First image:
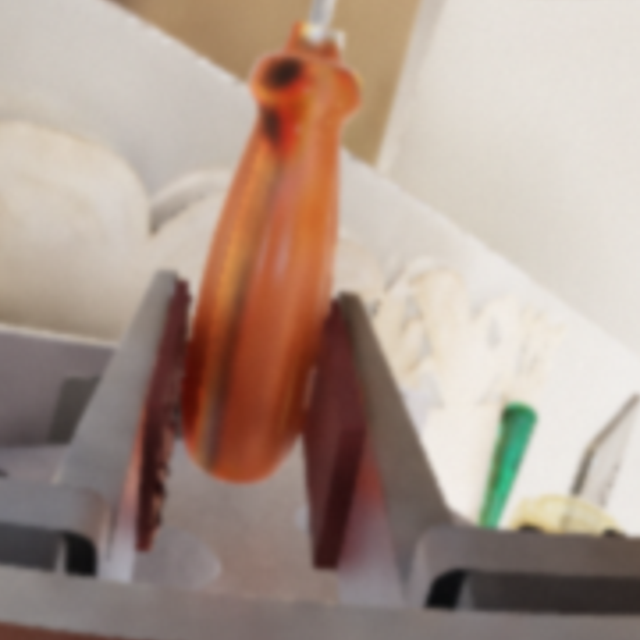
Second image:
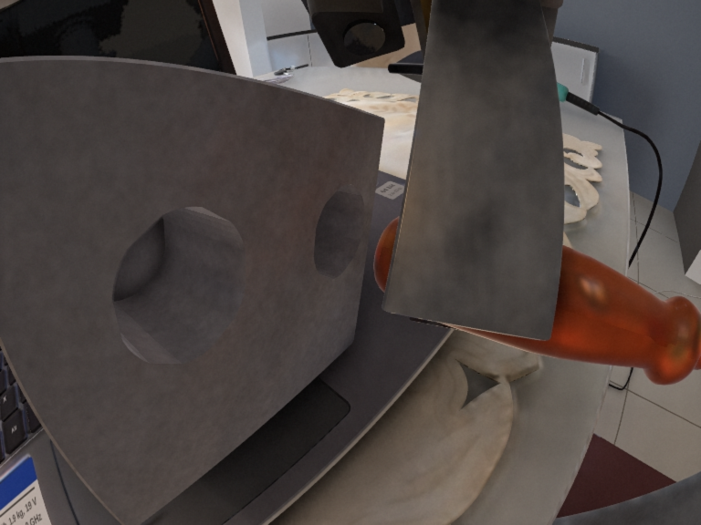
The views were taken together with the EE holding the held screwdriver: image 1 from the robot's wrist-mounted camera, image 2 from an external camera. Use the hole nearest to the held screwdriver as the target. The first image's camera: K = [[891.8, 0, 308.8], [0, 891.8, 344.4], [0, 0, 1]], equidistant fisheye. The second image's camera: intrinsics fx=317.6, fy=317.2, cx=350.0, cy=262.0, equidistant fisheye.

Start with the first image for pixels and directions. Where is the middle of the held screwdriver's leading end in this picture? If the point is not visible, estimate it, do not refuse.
(230, 474)
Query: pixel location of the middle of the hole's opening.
(146, 555)
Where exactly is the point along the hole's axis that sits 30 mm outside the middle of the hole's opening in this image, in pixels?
(173, 383)
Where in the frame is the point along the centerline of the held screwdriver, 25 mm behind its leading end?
(259, 324)
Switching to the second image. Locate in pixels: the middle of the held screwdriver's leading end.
(381, 249)
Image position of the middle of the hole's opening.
(342, 232)
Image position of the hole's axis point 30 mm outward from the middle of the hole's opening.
(462, 266)
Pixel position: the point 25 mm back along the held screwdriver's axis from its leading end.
(510, 288)
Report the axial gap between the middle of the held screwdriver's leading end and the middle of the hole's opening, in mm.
15.3
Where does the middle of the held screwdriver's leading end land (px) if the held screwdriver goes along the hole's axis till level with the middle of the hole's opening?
(316, 231)
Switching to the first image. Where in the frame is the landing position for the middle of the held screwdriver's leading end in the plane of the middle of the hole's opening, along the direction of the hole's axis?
(215, 556)
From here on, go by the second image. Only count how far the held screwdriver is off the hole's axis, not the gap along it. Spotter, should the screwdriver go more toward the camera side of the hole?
No
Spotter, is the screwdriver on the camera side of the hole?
Yes
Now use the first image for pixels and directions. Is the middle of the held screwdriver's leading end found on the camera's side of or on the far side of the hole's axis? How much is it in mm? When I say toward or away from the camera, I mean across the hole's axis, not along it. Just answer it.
3.8 mm to the far side
